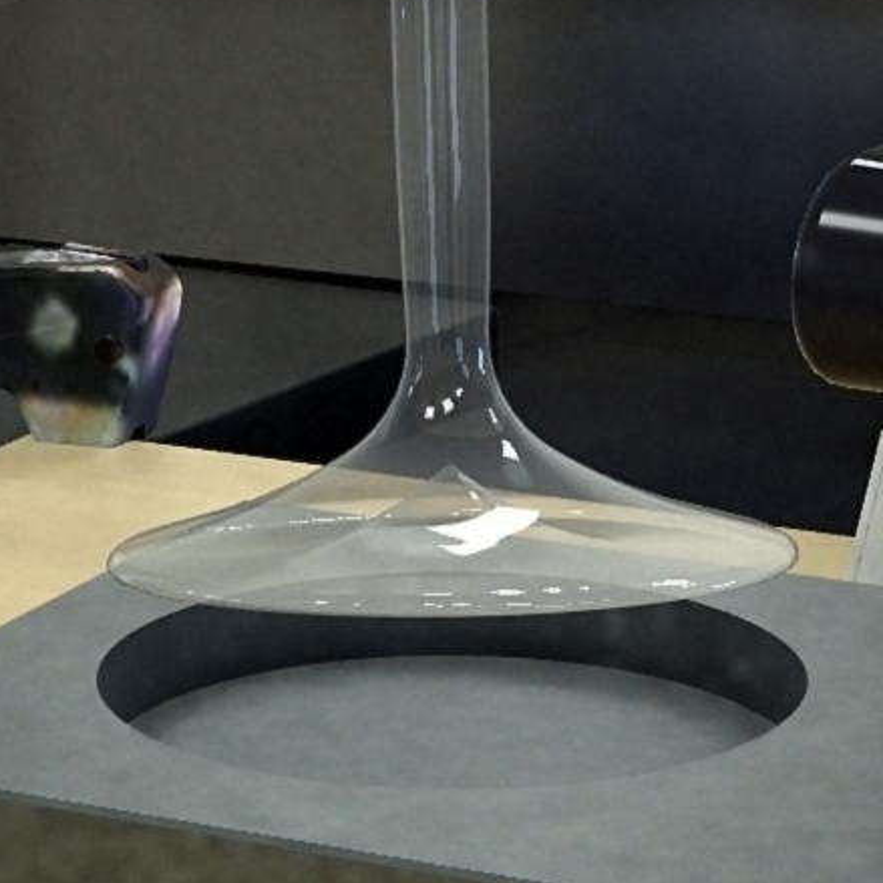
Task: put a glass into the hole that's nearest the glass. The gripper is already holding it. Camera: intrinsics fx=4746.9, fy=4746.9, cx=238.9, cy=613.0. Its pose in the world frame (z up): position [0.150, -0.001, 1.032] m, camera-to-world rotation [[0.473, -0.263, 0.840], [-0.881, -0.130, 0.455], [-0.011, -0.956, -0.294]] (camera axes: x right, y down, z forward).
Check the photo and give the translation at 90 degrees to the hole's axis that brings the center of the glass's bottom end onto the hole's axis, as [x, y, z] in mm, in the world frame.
[-0.4, -0.1, 0.0]

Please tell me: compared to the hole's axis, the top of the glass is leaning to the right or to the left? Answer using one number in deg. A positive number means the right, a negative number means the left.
-1

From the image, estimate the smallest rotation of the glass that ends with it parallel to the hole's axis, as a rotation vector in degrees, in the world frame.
[4, -6, 0]

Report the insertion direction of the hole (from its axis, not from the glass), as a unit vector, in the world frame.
[0.00, 0.00, -1.00]

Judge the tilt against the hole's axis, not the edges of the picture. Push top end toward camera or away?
toward

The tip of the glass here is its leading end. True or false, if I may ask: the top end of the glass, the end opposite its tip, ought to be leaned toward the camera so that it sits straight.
True

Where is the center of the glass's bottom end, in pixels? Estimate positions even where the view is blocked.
(452, 564)

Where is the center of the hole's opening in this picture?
(451, 672)

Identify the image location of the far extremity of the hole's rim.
(451, 571)

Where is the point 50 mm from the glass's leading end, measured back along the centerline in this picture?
(443, 131)

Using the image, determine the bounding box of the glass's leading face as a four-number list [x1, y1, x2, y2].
[107, 514, 798, 621]

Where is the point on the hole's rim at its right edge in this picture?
(807, 674)

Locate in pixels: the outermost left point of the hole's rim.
(97, 671)

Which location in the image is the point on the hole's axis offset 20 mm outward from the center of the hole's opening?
(451, 508)

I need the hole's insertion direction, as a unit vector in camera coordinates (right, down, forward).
[0.01, 0.96, 0.29]

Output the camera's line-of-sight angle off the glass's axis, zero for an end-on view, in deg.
81°

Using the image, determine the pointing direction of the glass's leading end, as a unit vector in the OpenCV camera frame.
[0.03, 0.99, 0.16]

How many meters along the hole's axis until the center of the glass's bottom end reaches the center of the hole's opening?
0.0131 m

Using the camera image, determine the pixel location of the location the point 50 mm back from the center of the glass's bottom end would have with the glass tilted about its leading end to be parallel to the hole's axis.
(453, 139)

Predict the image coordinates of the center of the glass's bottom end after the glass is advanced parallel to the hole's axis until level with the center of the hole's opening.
(451, 671)
